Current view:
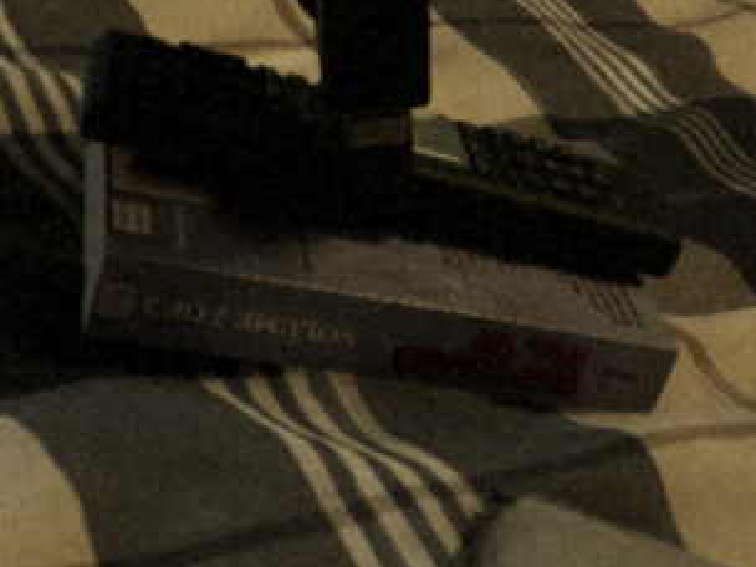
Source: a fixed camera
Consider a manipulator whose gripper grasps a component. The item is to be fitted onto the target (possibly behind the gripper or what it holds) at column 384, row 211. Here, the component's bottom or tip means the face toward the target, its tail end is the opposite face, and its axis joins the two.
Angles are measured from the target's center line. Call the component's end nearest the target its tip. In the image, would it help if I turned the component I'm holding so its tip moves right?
Yes
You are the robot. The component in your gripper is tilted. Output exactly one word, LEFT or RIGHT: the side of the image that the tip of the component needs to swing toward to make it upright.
RIGHT
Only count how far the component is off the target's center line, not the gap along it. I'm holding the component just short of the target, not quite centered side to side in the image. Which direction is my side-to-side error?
Leftward.
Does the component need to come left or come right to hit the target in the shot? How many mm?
Right, 3.2 mm
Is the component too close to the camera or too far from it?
Too far
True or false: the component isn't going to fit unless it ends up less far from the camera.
True
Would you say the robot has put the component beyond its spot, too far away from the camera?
Yes
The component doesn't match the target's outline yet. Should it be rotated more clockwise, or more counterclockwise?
It should be rotated more counterclockwise.
